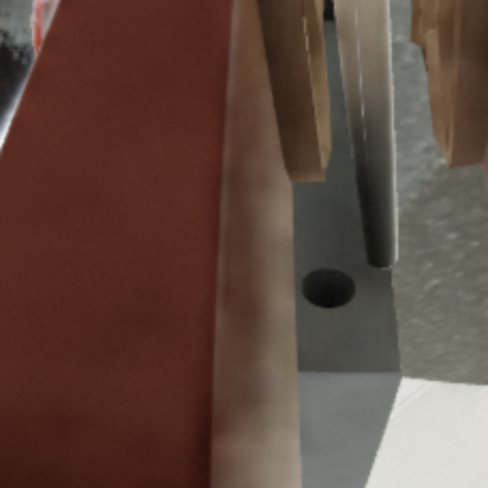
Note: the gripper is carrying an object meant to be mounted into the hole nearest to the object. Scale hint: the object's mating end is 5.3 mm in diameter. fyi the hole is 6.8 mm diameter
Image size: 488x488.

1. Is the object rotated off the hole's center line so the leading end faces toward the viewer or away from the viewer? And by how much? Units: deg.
Away, 2°
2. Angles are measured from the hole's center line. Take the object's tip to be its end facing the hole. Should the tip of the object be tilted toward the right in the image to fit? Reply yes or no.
no
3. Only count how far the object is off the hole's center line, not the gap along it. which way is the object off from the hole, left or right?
right
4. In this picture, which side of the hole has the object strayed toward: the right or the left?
It has strayed toward the right.
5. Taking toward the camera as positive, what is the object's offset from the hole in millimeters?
-4 mm
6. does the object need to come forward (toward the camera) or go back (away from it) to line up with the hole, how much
forward, 4 mm
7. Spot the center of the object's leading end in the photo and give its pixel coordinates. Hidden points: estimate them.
(382, 263)
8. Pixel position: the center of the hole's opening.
(328, 288)
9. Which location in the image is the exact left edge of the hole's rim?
(300, 283)
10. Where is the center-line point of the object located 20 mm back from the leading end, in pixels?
(374, 165)
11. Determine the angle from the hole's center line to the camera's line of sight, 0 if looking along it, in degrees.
36°
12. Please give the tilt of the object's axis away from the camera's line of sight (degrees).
37°
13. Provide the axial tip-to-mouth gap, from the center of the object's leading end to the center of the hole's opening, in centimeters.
0.2 cm
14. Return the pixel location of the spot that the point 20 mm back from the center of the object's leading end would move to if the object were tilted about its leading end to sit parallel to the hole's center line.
(402, 163)
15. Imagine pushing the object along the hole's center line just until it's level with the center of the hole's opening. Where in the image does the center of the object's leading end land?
(380, 273)
